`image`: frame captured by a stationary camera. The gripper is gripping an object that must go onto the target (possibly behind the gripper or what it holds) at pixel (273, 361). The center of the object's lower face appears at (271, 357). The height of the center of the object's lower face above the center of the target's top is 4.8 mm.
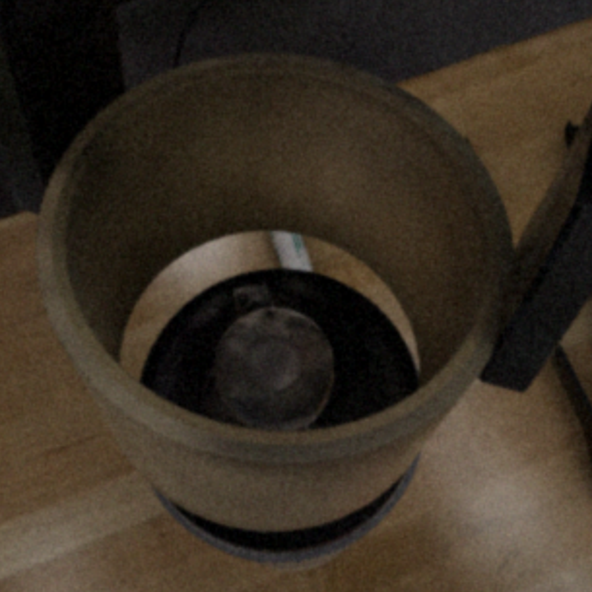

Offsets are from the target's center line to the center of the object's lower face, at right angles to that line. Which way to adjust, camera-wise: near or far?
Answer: Far.
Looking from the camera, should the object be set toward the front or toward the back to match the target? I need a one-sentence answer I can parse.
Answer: It should be set toward the back.
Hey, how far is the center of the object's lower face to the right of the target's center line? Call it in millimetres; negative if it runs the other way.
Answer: 0
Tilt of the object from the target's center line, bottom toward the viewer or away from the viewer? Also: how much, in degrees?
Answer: toward, 5°
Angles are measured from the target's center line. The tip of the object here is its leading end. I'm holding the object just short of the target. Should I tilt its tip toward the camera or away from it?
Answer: Away from the camera.
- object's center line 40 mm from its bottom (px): (281, 249)
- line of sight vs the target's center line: 16°
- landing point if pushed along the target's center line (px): (273, 364)
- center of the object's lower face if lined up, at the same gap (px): (272, 354)
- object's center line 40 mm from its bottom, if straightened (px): (258, 275)
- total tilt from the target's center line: 7°
